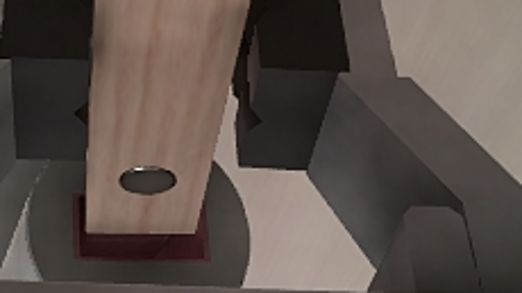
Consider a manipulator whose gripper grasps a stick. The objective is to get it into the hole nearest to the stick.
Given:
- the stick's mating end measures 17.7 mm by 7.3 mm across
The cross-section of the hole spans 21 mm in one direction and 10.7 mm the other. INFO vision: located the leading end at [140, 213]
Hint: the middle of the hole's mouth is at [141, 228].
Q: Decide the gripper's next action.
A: Swing the stick's rear end 10° right and 6° down in the image, pivoting on its leading end. Turn it 4° counterclockwise, as seen from its rear end. Shift the stick 1.6 mm right. Then slide it straight in.
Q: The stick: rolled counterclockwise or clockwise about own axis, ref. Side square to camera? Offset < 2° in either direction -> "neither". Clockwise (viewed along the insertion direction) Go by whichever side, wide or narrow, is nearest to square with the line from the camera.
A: Counterclockwise
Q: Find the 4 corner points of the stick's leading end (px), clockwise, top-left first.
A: [85, 193], [193, 194], [195, 234], [85, 233]
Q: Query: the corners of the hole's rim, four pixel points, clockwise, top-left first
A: [78, 196], [199, 199], [204, 260], [80, 257]
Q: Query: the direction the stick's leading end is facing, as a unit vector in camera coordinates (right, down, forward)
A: [-0.06, 0.55, 0.83]
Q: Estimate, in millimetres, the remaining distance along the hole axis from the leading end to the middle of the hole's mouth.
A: 5.9 mm
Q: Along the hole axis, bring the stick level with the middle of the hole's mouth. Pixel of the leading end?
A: [131, 226]
